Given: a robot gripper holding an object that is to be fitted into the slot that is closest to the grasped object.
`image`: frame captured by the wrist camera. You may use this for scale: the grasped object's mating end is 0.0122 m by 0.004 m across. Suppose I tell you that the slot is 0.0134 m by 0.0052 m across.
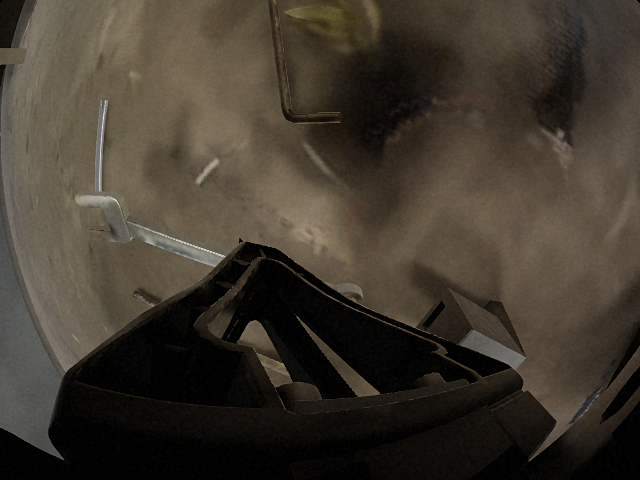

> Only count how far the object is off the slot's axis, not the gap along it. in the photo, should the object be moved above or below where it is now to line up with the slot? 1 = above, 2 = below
1
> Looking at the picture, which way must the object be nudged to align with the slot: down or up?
Up
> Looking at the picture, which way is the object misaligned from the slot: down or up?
Down
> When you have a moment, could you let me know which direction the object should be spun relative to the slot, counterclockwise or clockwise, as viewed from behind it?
Counterclockwise
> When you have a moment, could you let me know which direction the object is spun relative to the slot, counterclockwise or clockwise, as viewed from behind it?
Clockwise
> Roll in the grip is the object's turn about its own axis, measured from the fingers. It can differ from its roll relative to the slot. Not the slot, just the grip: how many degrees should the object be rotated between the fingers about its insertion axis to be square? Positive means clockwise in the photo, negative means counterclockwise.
-16.0°
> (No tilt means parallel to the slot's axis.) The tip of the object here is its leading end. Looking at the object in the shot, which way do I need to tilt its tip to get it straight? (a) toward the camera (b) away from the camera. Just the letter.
a
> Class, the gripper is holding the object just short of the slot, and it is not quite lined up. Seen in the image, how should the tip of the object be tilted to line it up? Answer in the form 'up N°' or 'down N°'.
down 10.2°
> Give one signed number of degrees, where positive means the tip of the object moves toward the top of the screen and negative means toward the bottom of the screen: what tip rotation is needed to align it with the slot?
-10.2
